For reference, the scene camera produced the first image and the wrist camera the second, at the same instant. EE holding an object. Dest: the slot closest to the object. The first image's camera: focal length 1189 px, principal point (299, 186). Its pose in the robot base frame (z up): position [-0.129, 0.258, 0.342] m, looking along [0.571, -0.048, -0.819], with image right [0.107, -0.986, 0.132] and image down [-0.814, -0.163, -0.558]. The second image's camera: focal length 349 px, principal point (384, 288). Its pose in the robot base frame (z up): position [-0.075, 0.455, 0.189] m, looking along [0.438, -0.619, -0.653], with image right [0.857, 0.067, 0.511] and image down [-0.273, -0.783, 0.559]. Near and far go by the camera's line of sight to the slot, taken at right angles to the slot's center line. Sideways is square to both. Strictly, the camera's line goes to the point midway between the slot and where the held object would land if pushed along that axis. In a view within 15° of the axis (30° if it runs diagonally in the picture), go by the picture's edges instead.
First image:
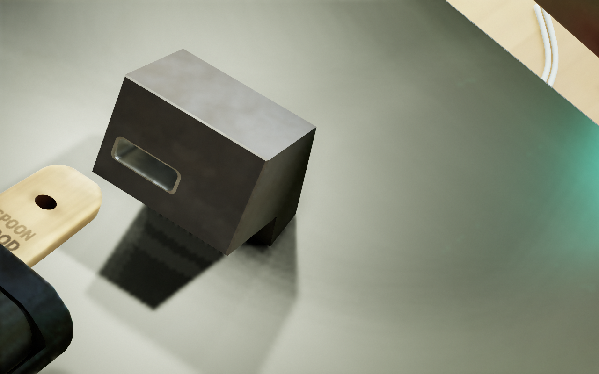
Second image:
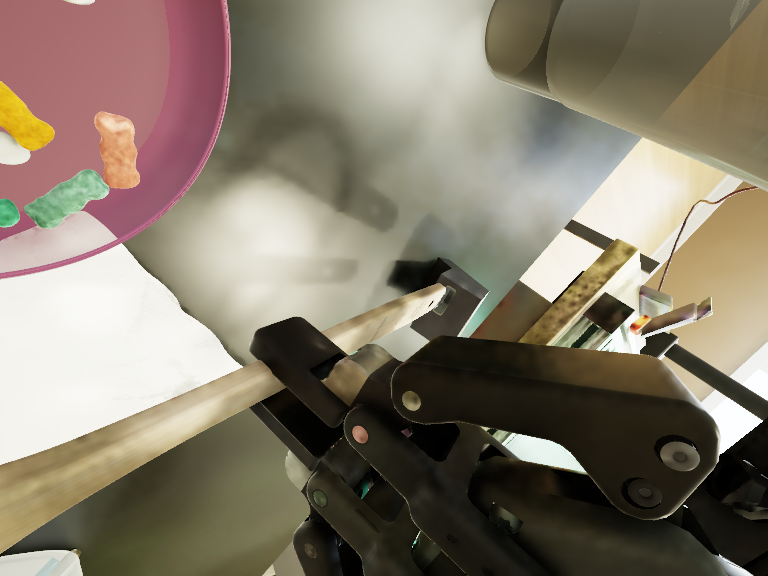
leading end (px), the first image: (84, 182)
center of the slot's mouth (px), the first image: (145, 164)
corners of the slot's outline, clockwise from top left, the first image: (120, 136), (179, 172), (171, 193), (112, 157)
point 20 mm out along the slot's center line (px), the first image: (109, 186)
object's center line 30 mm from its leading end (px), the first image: (21, 225)
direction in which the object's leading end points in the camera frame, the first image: [0.41, -0.38, 0.83]
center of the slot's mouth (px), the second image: (444, 300)
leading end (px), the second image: (437, 295)
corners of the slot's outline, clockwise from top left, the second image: (447, 286), (455, 291), (441, 315), (432, 309)
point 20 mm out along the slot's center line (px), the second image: (436, 306)
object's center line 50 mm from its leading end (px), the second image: (408, 310)
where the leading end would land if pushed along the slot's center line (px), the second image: (445, 289)
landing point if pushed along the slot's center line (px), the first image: (121, 161)
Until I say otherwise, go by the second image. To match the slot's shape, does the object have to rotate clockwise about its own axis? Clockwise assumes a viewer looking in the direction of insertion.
no
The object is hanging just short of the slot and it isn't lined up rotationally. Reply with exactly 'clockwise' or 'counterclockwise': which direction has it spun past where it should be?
clockwise
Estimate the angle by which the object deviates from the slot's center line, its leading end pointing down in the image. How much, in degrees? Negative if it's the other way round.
1
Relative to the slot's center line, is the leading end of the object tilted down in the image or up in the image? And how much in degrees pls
down, 1°
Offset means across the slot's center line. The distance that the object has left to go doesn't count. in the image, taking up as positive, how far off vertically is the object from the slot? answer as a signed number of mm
+8.5 mm
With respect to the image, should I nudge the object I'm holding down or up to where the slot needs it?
down
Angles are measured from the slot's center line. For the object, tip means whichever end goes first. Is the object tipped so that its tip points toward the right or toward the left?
Its tip points toward the right.
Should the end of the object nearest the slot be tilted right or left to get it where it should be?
left
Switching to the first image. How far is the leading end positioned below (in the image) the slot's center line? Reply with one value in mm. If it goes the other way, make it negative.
-4.5
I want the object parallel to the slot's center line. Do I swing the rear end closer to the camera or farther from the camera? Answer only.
closer
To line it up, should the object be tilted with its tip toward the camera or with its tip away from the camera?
Tilt it 2° with its tip away from the camera.
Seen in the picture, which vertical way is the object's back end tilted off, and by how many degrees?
Down, 3°
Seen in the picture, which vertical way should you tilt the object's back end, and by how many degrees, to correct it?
Up, 3°
